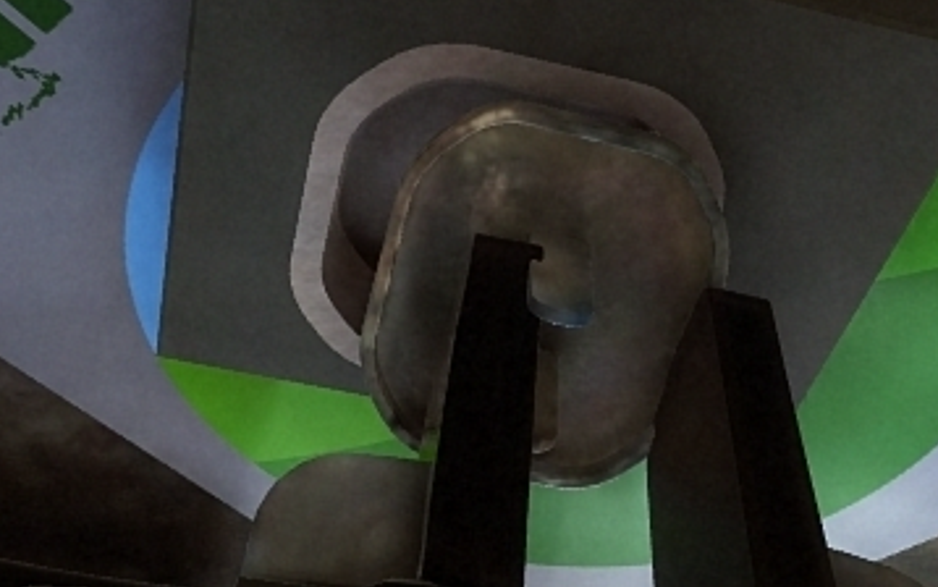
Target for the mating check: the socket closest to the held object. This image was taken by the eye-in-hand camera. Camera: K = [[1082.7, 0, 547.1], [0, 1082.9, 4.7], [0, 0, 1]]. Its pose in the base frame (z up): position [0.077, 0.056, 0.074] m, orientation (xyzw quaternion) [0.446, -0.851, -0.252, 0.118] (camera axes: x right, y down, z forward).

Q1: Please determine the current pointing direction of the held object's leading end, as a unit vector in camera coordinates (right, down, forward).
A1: [0.00, -0.21, 0.98]
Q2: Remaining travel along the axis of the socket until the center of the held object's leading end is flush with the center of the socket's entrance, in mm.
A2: 7 mm
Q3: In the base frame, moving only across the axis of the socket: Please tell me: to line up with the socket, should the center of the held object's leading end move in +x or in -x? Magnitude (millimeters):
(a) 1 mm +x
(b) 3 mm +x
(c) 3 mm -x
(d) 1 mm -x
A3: b
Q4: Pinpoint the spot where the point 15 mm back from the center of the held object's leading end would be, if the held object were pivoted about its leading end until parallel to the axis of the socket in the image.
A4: (538, 415)
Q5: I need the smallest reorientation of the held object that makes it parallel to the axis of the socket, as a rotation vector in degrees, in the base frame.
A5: [-13, -16, 0]
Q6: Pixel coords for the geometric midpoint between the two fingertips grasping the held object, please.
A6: (597, 331)
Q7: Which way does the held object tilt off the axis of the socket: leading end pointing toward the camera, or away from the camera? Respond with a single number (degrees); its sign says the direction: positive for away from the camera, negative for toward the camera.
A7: 20.2
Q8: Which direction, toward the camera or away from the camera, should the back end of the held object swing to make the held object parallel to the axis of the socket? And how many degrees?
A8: away, 20.2 degrees
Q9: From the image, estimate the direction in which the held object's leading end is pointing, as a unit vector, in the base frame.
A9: [-0.27, 0.22, -0.94]
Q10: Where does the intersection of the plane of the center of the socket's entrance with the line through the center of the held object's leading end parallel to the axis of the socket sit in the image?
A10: (544, 242)
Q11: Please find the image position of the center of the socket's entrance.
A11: (499, 243)
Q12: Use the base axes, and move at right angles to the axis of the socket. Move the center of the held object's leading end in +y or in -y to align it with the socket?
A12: +y
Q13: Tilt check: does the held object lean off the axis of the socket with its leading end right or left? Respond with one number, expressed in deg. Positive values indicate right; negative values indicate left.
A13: -0.4
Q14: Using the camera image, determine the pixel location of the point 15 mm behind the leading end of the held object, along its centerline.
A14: (542, 370)
